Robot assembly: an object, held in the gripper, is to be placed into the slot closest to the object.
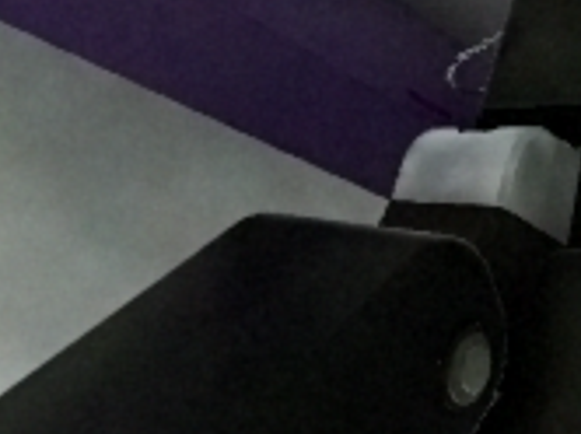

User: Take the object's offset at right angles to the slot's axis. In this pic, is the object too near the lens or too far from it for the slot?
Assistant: Too near
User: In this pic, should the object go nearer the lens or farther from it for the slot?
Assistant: Farther
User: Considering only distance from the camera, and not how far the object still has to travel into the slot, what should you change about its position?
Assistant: Move it farther from the camera
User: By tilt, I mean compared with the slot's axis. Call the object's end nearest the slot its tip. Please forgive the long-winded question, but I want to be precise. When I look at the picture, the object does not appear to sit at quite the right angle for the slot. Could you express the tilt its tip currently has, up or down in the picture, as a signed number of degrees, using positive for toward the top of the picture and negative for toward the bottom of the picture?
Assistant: +6°
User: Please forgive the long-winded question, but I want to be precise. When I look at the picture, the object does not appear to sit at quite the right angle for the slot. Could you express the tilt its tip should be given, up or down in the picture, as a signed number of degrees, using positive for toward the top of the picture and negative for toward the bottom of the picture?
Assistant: -6°
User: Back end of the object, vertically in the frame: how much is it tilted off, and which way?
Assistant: 6°, down
